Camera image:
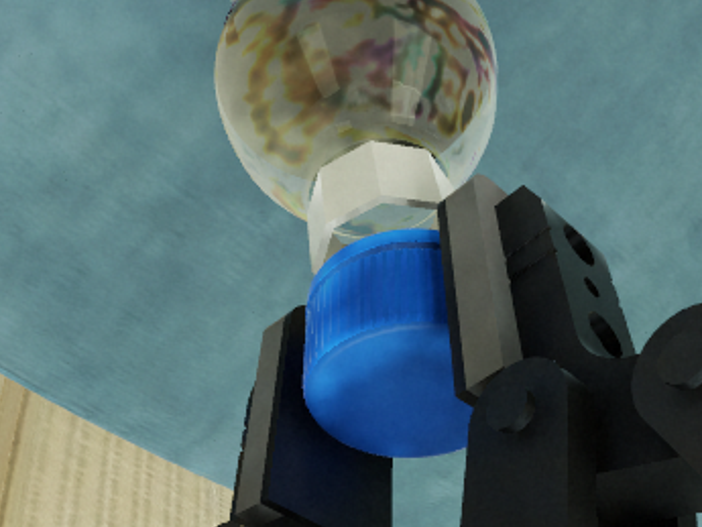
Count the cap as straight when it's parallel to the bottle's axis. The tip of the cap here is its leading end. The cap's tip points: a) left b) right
b

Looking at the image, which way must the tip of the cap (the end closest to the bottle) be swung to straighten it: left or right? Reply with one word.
left

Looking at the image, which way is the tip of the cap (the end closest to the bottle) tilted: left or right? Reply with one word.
right

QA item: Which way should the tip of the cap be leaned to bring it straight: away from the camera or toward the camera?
The tip should be leaned 2° toward the camera.

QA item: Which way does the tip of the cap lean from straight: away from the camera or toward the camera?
The tip leans 2° away from the camera.

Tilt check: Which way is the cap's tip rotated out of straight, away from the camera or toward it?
The tip is rotated 2° away from the camera.

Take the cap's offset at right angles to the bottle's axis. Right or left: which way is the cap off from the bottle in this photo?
It's off to the right.
